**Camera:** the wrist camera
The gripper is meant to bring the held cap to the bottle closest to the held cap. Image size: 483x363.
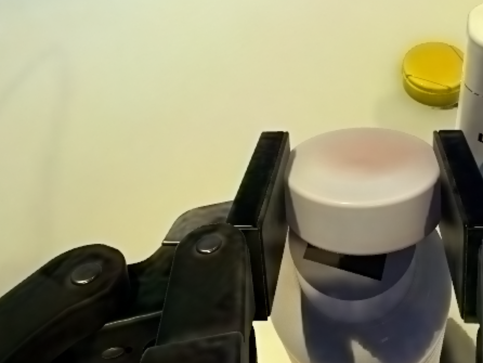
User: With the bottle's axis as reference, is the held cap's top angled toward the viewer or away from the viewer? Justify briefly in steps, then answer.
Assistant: If it were straight, the held cap would be seen about 29° from end-on
It's seen about 58° from end-on
Its top leans 58 - 29 = 29° away from the viewer, so its lower end points toward the viewer
Final answer: away
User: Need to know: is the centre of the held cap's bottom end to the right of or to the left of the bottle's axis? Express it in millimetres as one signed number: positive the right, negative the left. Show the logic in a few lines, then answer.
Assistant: Lower end at (363, 203), bottle at (351, 229)
Gap along the axis ≈ 13.0 mm
Pushed straight on, it lands at (365, 228)
Its miss has a component of 13.6 px to the right
Scale that way ≈ 3.68 px/mm
Offset = 13.6 / 3.68 = 3.7 mm
Final answer: 3.7
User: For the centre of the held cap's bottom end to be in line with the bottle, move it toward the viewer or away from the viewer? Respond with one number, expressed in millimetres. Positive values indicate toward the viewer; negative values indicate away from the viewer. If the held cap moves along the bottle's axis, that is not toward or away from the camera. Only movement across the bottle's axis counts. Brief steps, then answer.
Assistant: Lower end at (363, 203), bottle at (351, 229)
Gap along the axis ≈ 13.0 mm
Pushed straight on, it lands at (365, 228)
Its miss has a component of 0.4 px away from the viewer
Scale that way ≈ 3.64 px/mm
Offset = 0.4 / 3.64 = 0.1 mm
Final answer: 0.1
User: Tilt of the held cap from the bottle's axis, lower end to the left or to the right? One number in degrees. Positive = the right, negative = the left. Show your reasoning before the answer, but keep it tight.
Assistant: Lower end at (363, 203)
10 mm back along its center line: (361, 167)
If it were straight, that would be at (361, 182)
The difference has a component of 2.0 px to the right
At about 4.08 px/mm, that's 2.0 / 4.08 = 0.5 mm
Its top leans asin(0.5 / 10) = 3° that way, so its lower end points to the left
Final answer: -3
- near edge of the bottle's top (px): (358, 300)
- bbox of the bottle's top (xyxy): [288, 172, 416, 300]
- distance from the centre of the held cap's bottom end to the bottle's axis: 3.7 mm
